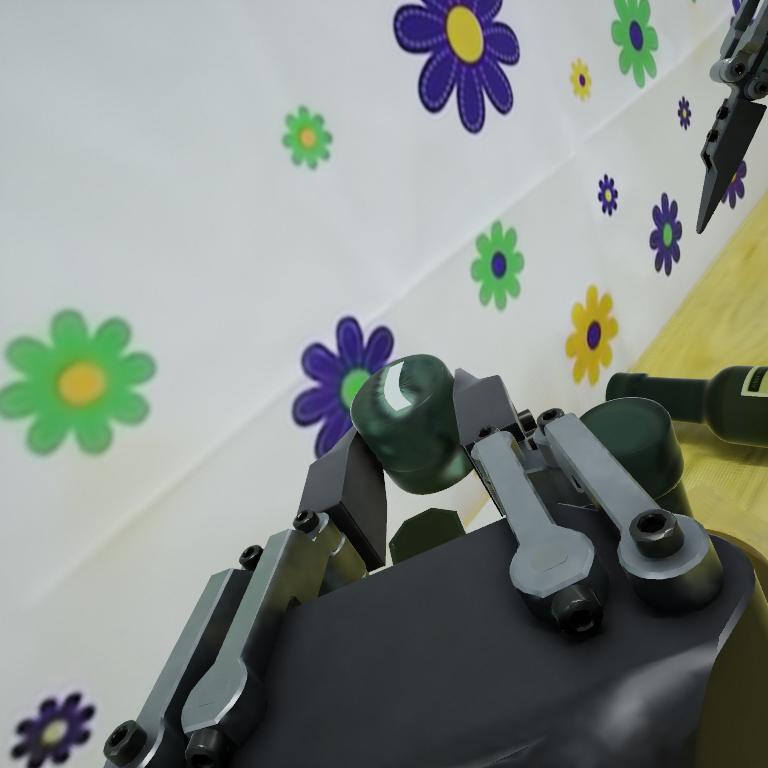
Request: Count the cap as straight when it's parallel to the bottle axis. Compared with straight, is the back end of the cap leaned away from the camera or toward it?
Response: Toward the camera

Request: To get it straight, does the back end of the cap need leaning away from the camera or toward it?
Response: Away from the camera

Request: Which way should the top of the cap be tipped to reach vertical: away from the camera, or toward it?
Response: away

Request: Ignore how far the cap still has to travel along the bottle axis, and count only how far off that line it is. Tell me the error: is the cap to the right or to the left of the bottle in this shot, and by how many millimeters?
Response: To the right, 16.0 millimeters

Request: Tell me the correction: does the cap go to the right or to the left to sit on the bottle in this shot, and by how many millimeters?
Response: To the left, 16.0 millimeters

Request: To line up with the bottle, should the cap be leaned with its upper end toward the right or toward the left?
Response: Its upper end should be leaned toward the right.
